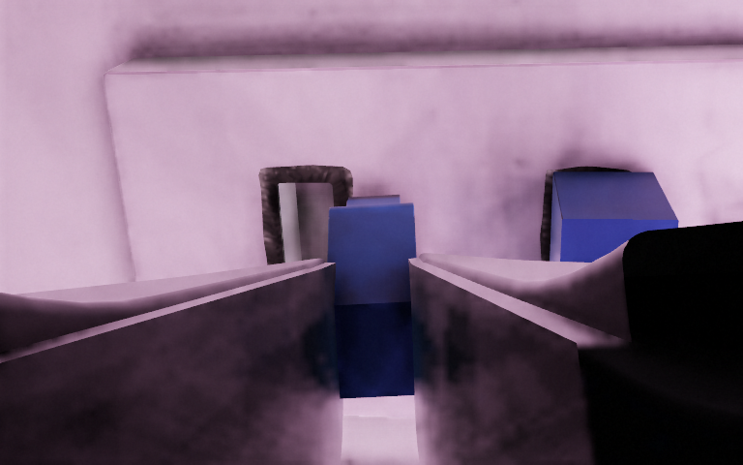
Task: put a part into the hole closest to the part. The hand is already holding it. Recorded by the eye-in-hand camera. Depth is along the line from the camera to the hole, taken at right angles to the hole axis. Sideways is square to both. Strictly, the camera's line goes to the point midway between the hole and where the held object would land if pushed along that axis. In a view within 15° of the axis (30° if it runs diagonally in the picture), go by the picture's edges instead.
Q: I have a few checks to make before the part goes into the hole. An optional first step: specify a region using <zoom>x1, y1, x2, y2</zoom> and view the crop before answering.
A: <zoom>130, 45, 550, 465</zoom>
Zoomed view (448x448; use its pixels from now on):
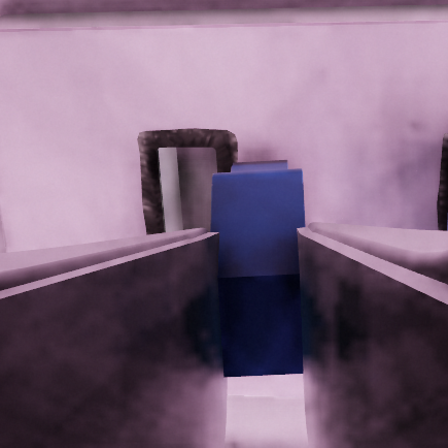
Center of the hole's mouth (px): (191, 221)
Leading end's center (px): (264, 237)
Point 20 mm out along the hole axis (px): (154, 298)
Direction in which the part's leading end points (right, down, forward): [0.02, -0.26, 0.96]
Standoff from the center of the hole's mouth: 4 mm
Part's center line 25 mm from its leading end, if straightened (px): (231, 348)
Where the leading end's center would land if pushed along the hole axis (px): (268, 223)
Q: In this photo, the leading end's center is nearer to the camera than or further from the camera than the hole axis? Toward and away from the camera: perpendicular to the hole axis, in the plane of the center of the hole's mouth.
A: Nearer
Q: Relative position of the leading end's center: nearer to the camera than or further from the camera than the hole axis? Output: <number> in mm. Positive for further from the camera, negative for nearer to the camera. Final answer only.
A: -4
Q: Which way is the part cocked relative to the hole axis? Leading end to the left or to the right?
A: Left
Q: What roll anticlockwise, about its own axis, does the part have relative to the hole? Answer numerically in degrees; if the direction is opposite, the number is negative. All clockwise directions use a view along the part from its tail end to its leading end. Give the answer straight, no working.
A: 1
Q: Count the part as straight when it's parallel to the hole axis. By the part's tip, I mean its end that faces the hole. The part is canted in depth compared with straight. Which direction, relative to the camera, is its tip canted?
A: Away from the camera
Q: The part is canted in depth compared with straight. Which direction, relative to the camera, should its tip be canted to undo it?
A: Toward the camera
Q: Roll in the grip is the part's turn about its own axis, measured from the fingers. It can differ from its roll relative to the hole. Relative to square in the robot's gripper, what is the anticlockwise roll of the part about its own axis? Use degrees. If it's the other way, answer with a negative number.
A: 1
